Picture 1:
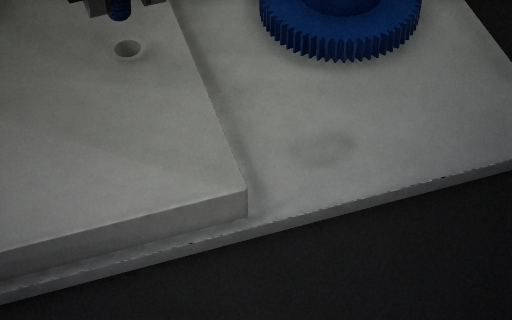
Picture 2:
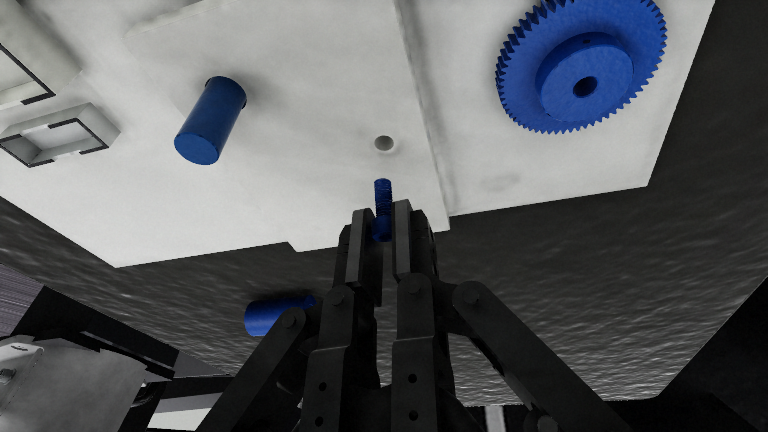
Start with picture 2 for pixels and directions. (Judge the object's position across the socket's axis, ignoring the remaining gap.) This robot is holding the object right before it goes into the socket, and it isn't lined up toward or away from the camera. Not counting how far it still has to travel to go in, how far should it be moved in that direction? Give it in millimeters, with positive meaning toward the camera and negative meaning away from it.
+5.4 mm

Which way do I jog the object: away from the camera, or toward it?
toward

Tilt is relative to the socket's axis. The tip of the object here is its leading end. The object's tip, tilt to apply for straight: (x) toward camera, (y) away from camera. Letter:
y

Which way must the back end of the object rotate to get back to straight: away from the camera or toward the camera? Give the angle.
Toward the camera, 16°

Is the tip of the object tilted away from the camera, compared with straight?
No

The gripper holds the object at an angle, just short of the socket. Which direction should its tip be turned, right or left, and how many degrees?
Right, 6 degrees
